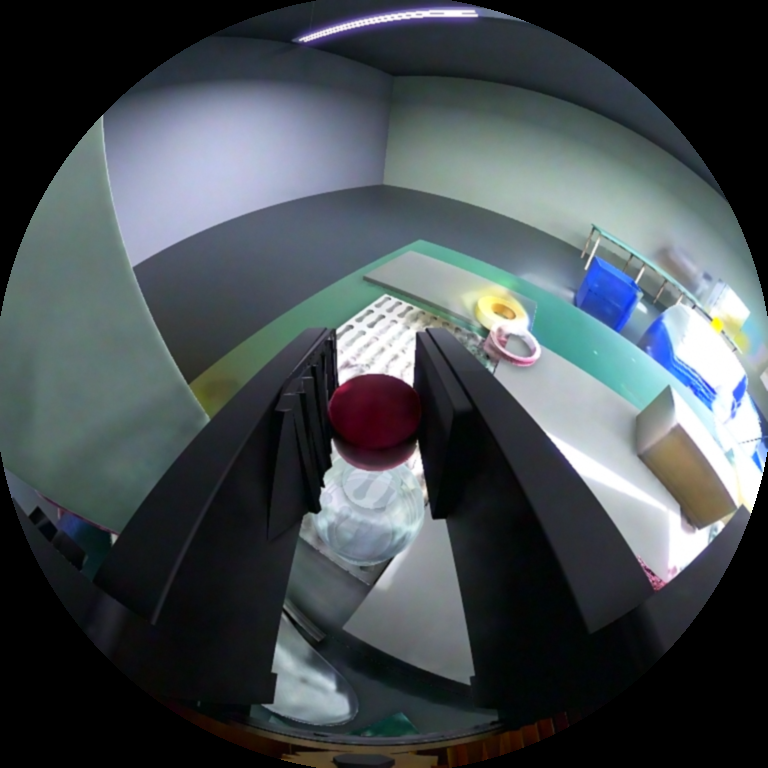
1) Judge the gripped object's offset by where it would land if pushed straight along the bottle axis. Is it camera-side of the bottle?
No.
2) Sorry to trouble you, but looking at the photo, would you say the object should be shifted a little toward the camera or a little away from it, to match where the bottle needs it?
toward
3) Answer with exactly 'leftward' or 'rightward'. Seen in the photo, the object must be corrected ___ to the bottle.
rightward
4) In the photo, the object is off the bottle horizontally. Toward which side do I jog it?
The right side
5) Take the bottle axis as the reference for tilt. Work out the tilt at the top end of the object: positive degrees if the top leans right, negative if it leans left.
-4°
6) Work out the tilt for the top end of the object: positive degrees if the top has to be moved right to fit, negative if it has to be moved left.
+4°
